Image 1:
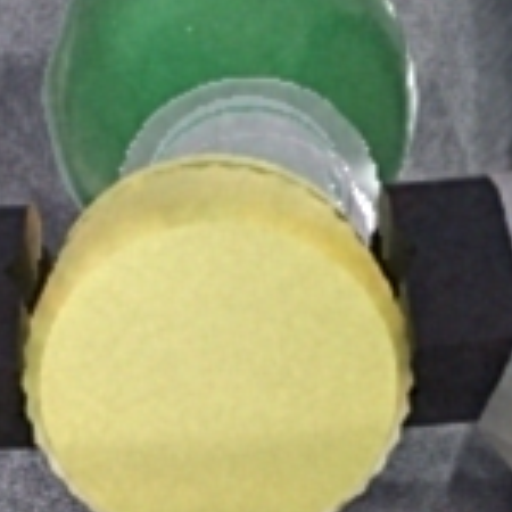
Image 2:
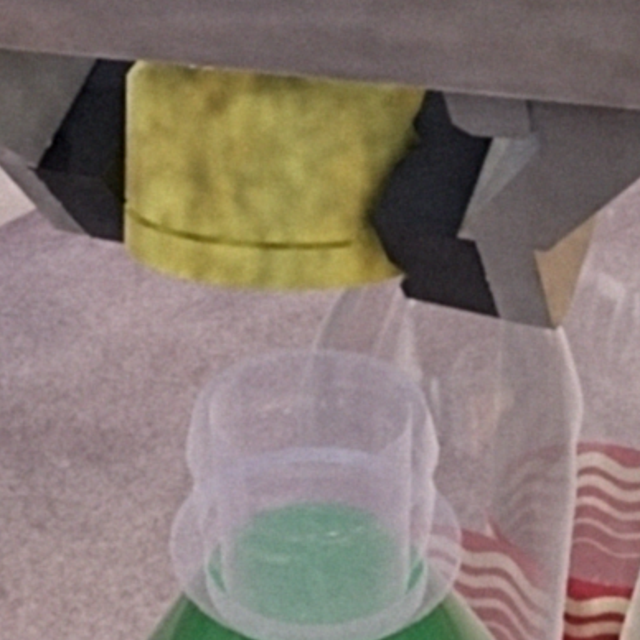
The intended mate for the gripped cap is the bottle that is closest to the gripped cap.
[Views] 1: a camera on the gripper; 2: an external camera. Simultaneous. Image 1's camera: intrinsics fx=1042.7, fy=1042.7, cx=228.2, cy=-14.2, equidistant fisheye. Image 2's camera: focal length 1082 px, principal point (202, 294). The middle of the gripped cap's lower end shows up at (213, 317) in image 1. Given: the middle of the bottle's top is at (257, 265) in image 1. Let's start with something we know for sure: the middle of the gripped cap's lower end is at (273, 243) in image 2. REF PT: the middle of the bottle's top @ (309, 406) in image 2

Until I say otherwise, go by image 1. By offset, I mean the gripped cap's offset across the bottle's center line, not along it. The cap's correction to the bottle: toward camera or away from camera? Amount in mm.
Away from camera, 3.2 mm.

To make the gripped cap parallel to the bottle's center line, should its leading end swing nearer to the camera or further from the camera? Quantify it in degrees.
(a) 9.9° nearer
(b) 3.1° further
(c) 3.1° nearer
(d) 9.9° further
a

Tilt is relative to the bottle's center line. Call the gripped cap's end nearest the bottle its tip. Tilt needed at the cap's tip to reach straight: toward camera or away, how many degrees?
Toward, 9.9°
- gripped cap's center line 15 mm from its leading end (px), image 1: (217, 375)
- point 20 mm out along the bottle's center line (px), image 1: (272, 355)
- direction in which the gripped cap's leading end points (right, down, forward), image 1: [-0.03, 0.00, 1.00]
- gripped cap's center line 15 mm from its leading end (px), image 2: (279, 99)
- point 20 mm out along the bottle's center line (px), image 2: (303, 237)
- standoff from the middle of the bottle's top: 17.2 mm
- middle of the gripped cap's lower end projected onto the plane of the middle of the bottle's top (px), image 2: (280, 382)
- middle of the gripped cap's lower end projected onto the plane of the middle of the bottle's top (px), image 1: (209, 243)

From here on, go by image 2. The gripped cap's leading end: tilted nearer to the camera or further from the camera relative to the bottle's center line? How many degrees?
nearer, 8.7°

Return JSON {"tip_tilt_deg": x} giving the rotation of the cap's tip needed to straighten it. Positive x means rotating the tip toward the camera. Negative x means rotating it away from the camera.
{"tip_tilt_deg": -8.7}
